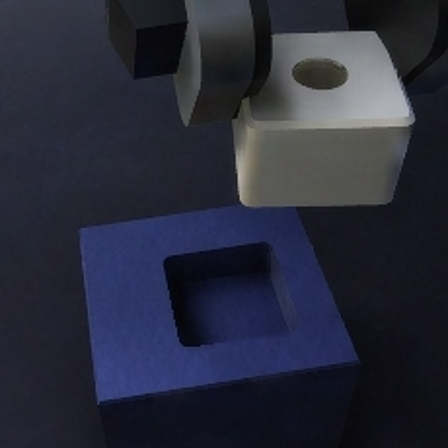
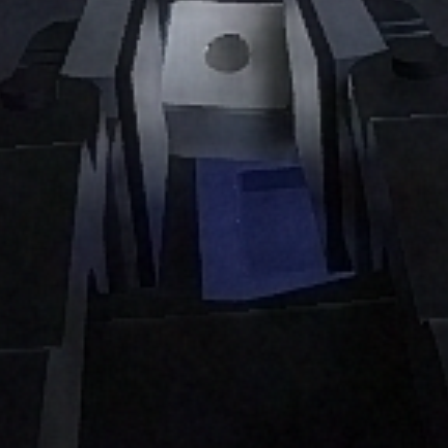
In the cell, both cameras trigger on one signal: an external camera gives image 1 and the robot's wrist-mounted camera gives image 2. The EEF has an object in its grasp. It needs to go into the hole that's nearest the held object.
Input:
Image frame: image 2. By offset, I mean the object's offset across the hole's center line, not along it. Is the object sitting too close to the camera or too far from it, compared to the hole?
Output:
Too far

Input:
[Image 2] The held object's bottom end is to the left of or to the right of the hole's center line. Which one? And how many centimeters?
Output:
Left, 0.82 cm

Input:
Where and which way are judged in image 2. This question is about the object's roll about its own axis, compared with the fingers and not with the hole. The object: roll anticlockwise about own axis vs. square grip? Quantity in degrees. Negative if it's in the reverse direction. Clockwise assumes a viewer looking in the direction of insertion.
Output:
-9

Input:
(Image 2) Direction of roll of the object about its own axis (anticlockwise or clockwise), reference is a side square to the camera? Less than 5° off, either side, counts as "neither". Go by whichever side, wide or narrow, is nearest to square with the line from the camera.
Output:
Clockwise

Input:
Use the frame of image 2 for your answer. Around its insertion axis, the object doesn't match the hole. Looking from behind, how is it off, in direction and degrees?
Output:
Clockwise by 9°

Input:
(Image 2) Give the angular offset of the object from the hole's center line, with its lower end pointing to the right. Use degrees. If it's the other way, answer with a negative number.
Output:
1

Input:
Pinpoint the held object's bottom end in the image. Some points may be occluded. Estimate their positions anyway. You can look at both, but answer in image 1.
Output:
(306, 159)

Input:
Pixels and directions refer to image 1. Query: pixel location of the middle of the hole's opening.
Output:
(228, 291)

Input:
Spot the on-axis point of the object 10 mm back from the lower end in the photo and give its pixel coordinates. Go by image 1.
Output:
(317, 89)

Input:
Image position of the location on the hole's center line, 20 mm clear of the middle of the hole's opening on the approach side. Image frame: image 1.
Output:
(231, 193)

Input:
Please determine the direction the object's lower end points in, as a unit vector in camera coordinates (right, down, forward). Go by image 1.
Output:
[0.06, 0.67, 0.74]

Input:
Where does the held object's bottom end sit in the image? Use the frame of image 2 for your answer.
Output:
(233, 106)

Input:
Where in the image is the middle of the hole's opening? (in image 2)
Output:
(296, 217)

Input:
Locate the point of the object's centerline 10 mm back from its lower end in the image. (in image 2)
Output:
(229, 62)

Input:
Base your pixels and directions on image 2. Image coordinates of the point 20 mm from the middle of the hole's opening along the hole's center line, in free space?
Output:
(297, 153)

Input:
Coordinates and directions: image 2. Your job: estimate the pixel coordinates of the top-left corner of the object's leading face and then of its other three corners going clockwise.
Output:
(178, 51), (301, 57), (293, 164), (162, 157)

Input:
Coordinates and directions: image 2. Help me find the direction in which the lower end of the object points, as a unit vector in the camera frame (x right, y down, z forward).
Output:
[0.04, 0.66, 0.75]

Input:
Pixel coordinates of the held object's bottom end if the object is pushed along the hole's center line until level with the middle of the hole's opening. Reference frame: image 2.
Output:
(240, 199)

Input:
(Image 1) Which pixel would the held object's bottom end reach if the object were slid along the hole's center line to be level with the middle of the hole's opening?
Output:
(288, 303)

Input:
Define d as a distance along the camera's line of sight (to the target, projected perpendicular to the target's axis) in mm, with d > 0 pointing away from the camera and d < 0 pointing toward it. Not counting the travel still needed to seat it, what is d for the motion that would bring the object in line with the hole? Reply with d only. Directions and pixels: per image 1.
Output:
1.2

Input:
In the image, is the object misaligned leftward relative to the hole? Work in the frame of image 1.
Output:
No

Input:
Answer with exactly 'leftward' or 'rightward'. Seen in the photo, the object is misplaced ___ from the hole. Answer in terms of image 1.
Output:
rightward
